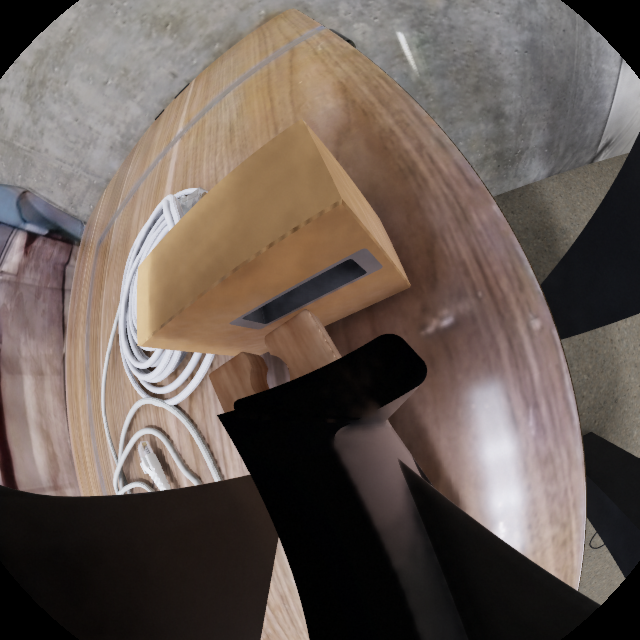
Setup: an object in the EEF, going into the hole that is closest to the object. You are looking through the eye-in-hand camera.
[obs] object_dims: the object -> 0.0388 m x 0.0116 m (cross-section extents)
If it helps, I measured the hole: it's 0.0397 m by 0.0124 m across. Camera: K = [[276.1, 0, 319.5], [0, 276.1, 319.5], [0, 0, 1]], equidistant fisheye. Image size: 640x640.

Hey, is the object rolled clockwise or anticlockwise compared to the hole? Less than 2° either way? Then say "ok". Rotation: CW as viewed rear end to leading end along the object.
Clockwise
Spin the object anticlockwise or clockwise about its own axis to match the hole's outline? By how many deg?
Anticlockwise, 14°
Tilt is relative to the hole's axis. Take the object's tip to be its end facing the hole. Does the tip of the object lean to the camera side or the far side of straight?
It leans to the far side, by 3°.
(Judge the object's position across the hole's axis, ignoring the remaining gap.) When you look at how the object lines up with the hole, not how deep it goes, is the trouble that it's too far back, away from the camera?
Yes
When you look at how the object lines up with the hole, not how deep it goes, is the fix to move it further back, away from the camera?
No
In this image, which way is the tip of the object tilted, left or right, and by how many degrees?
Left, 13 degrees
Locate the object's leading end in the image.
(261, 345)
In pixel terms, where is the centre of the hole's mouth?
(301, 296)
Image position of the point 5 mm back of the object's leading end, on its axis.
(268, 359)
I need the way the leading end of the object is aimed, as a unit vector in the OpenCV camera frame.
[-0.48, -0.81, 0.32]
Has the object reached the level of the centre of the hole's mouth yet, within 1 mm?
No
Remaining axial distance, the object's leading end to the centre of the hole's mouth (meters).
0.0094 m
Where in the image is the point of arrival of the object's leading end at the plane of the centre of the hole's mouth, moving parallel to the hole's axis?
(255, 318)
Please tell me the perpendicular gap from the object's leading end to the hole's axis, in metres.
0.0178 m
